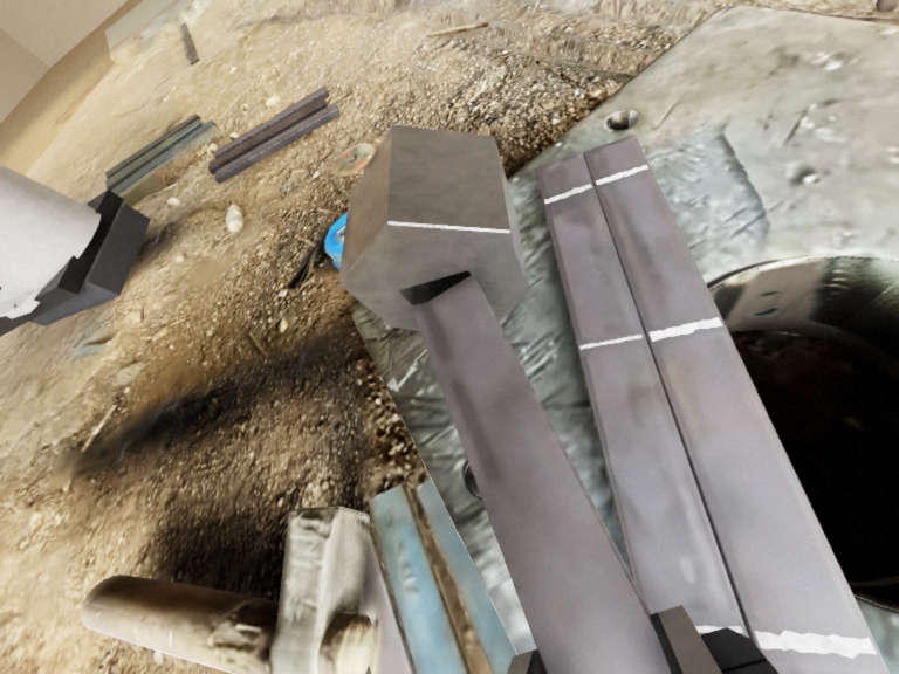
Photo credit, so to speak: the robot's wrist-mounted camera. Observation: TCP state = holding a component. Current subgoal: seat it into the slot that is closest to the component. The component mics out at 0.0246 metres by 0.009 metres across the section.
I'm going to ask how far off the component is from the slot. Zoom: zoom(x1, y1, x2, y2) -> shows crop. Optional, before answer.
zoom(220, 180, 600, 560)
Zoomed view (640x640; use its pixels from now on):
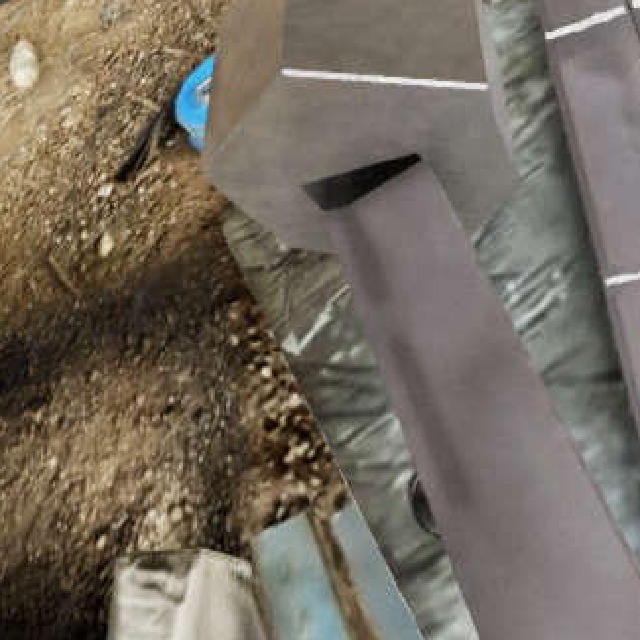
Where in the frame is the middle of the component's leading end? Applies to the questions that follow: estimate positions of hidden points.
[381, 198]
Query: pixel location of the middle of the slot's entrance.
[367, 183]
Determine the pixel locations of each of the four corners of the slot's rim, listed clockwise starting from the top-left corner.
[299, 185], [418, 151], [435, 182], [324, 211]
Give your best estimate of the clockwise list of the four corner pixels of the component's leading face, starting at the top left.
[323, 219], [422, 157], [438, 178], [343, 235]
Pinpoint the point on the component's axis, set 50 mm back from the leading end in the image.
[478, 418]
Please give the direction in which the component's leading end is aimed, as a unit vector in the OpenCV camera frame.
[-0.34, -0.81, 0.49]
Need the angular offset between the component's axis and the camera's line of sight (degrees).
54 deg
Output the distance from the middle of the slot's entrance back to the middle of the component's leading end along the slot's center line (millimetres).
4.2 mm
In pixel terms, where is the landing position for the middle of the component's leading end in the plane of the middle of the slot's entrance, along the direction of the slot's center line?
[380, 182]
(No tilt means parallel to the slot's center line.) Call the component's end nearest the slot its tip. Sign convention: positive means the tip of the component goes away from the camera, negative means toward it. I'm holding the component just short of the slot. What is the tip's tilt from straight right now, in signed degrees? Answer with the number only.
5
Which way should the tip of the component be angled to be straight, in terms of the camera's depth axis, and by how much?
Toward the camera, 5°
